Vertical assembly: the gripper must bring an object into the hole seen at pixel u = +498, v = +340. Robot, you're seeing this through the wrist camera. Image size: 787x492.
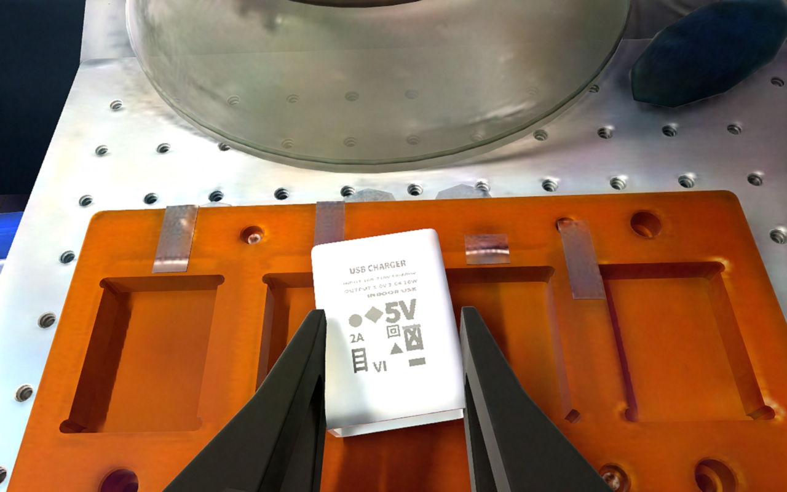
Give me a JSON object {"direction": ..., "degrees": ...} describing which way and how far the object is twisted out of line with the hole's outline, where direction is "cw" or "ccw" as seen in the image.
{"direction": "ccw", "degrees": 8}

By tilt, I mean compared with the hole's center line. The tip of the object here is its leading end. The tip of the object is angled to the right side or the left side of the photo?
It is angled to the left side.

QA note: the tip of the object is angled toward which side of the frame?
Left

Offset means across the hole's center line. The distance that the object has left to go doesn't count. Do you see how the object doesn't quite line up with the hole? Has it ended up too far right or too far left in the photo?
It's ended up too far left.

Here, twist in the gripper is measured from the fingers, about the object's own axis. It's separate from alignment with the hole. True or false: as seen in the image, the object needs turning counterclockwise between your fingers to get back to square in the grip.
False

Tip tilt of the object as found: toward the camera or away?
As found, the tip is tilted 8° away from the camera.

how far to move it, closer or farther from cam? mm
farther, 6.1 mm

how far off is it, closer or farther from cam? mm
closer, 6.1 mm
